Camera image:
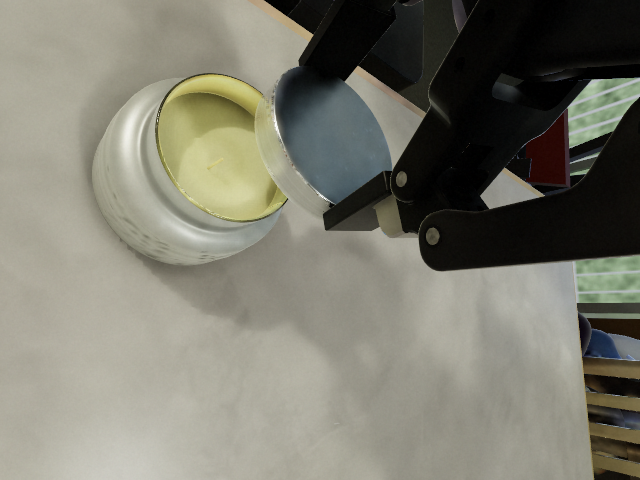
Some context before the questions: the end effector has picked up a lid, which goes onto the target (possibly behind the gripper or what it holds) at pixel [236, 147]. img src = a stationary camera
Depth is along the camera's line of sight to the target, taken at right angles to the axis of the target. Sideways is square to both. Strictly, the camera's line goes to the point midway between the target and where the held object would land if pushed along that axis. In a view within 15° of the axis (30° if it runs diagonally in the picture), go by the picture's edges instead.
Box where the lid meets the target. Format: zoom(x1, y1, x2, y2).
zoom(120, 0, 480, 360)
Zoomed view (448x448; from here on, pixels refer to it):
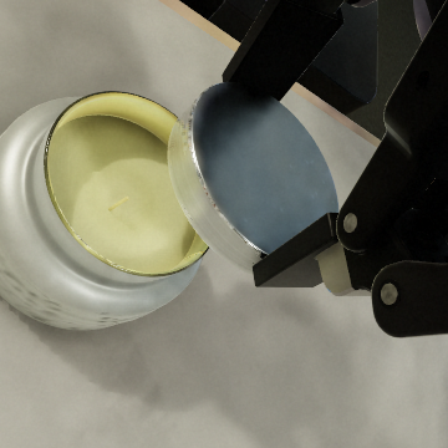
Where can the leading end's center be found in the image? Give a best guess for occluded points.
(249, 189)
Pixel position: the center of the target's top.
(144, 183)
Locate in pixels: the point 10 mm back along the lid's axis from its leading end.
(269, 175)
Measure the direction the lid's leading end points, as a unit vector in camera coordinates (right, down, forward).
[-0.64, 0.29, 0.71]
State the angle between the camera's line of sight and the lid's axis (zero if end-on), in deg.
51.4
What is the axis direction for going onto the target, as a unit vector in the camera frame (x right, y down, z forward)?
[-0.63, 0.14, 0.76]
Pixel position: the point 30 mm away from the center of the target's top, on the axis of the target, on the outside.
(197, 144)
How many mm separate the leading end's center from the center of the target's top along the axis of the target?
11 mm
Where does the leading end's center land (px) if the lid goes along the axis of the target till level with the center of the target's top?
(230, 199)
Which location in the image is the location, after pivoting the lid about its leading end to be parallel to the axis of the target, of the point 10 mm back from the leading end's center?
(269, 179)
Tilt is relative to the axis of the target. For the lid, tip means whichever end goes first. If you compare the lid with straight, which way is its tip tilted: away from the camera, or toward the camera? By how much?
Toward the camera, 6.7 degrees
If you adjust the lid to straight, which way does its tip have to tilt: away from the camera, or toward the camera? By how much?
Away from the camera, 6.7 degrees
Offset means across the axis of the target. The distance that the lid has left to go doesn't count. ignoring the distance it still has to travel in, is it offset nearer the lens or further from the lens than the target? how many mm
further from the lens, 27 mm
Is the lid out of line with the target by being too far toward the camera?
No
